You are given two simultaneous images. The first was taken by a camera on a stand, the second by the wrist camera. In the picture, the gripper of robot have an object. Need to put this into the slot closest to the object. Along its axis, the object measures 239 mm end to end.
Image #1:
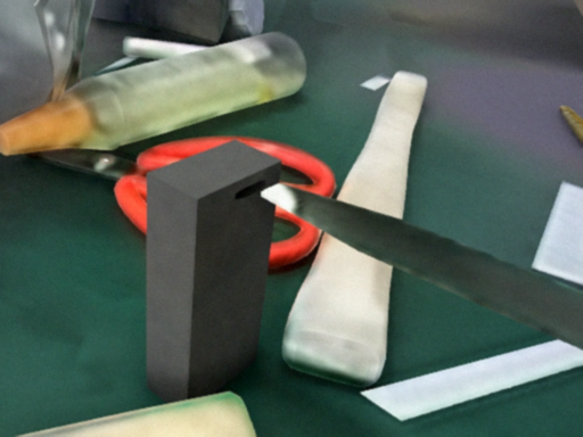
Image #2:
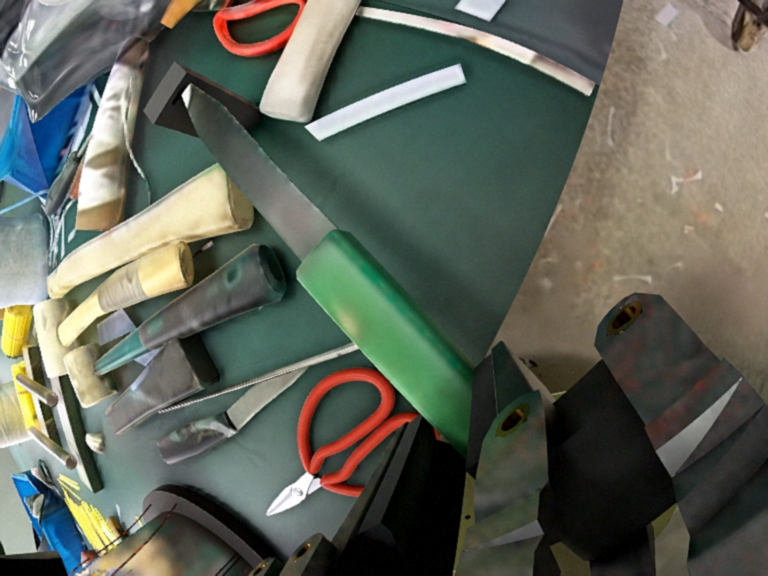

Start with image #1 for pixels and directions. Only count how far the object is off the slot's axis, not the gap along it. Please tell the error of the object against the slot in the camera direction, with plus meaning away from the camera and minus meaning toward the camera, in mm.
+4.4 mm
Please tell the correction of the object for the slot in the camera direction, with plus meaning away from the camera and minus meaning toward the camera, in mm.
-4.4 mm
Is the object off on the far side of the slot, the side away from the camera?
Yes
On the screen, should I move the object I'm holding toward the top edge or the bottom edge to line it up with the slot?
bottom
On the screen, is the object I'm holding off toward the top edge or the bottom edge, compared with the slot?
top
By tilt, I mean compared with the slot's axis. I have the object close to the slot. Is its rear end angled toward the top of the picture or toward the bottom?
Top
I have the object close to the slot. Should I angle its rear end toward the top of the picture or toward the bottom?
Bottom
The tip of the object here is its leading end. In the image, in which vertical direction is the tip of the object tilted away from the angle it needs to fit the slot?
Down
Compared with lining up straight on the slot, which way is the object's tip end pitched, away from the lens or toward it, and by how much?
Away from the lens, 2°
